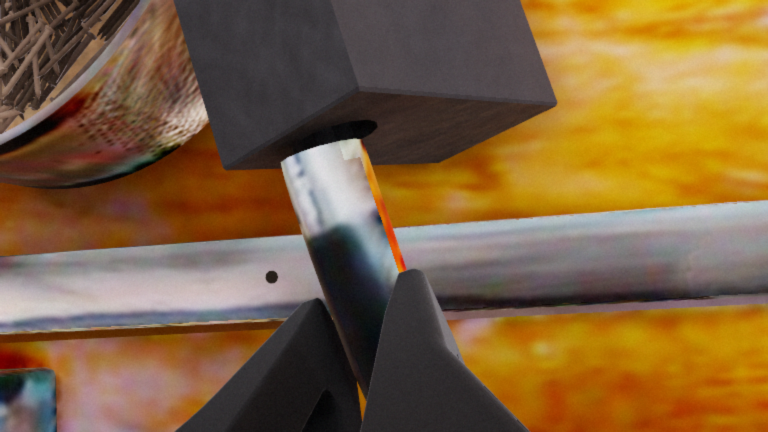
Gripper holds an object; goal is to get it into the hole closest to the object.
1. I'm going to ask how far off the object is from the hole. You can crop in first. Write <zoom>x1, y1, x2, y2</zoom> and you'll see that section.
<zoom>190, 80, 490, 380</zoom>
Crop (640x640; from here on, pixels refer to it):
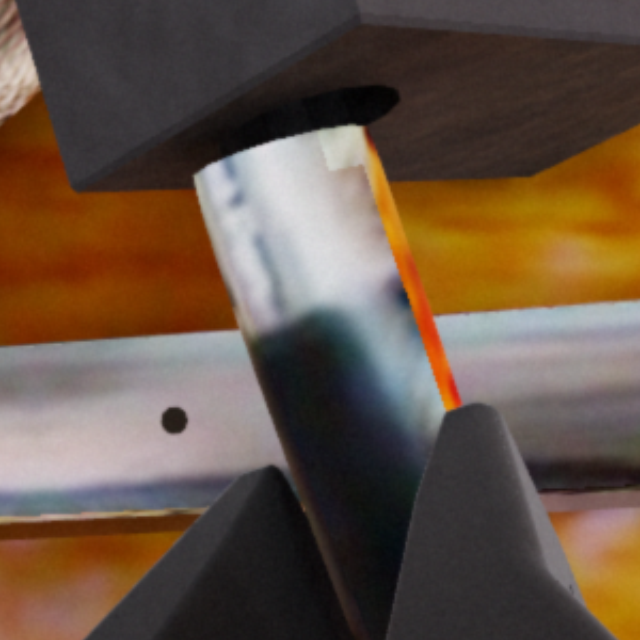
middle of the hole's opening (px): (309, 123)
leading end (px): (280, 150)
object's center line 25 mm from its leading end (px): (387, 480)
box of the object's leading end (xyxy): [192, 119, 366, 181]
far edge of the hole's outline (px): (316, 146)
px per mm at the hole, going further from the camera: 3.5
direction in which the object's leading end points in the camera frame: [-0.31, -0.95, 0.06]
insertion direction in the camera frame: [-0.31, -0.94, 0.15]
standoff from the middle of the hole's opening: 2.2 mm
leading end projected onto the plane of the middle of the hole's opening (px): (271, 122)
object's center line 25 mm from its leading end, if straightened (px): (384, 480)
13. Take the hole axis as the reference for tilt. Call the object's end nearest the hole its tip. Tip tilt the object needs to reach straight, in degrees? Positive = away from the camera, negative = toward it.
+5°
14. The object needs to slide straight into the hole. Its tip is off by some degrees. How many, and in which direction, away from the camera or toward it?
5 degrees, toward the camera.
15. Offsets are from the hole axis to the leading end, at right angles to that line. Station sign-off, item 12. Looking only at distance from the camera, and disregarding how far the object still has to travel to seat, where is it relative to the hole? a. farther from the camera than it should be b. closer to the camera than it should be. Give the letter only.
b
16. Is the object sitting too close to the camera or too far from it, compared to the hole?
Too close
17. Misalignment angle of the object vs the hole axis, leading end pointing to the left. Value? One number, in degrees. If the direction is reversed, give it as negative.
0
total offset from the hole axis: 4.6 mm
